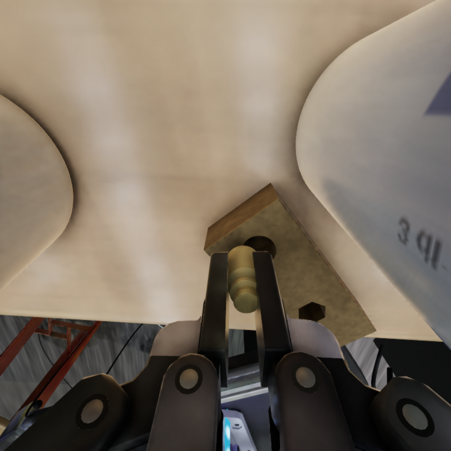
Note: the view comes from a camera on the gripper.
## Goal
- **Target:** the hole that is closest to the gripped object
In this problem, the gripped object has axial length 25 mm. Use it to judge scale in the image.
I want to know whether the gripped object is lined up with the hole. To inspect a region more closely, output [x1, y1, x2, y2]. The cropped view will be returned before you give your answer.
[160, 210, 290, 340]
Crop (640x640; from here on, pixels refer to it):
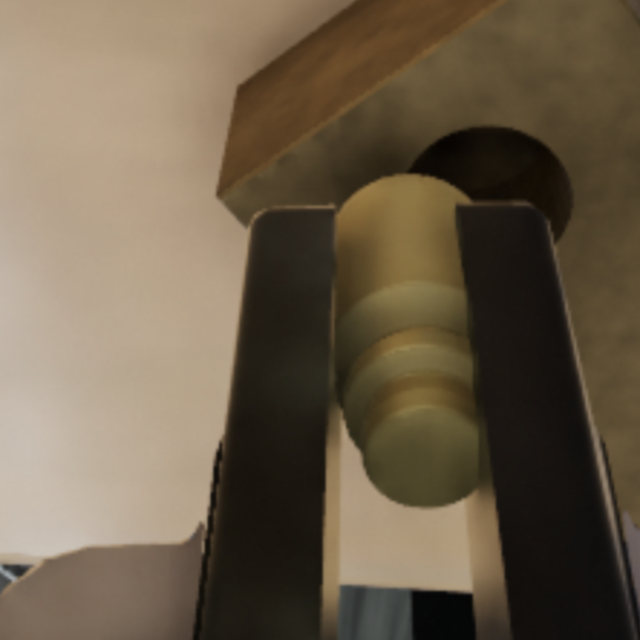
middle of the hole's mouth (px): [486, 203]
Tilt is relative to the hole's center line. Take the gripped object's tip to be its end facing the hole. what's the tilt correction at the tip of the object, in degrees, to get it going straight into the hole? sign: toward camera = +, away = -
+2°
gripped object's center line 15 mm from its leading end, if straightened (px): [417, 360]
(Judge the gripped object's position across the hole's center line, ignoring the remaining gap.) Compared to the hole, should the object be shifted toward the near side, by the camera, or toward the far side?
Toward the far side, 2 mm.
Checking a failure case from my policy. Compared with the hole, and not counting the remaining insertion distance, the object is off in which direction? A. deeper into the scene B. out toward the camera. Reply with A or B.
B
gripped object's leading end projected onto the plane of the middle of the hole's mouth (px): [405, 189]
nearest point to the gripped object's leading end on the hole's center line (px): [496, 256]
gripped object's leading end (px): [408, 241]
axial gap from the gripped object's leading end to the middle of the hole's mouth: 8 mm
